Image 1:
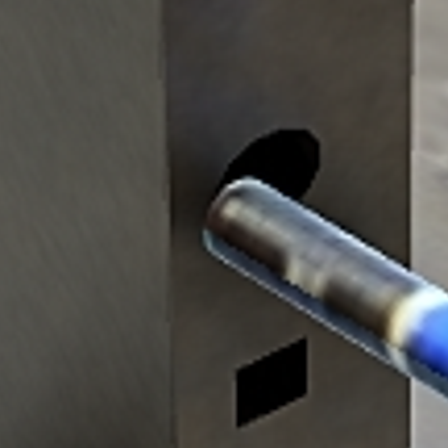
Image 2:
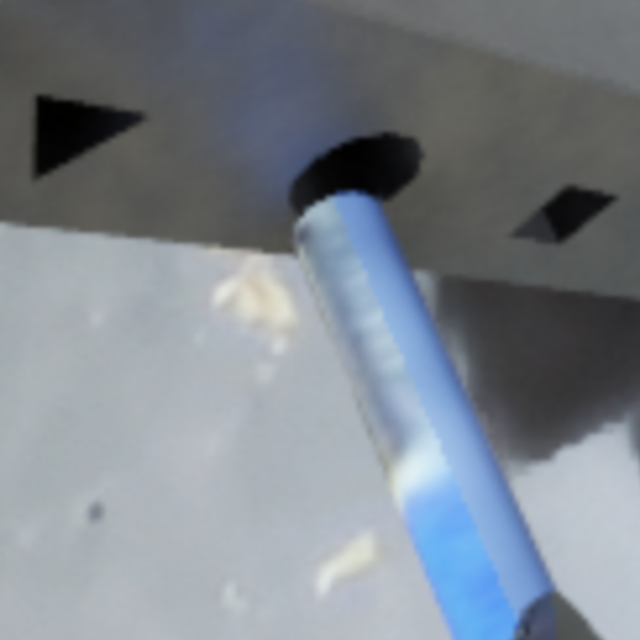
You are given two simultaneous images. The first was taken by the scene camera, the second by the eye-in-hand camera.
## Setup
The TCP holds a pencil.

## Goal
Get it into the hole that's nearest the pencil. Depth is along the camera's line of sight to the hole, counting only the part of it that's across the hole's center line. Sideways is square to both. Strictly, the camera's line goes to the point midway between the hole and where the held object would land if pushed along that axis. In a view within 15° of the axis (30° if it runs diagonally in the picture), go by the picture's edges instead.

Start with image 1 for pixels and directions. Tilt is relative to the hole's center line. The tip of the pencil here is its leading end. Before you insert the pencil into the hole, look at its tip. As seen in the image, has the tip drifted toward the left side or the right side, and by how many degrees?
The left side, 13 degrees
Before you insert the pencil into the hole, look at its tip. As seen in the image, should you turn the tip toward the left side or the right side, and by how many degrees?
The right side, 13 degrees
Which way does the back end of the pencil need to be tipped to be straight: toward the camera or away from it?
The back end needs to be tipped away from the camera.
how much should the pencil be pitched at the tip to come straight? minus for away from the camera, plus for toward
+5°
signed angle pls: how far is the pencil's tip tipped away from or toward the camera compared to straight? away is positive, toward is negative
+5°
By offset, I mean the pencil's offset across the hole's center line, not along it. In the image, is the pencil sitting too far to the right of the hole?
No
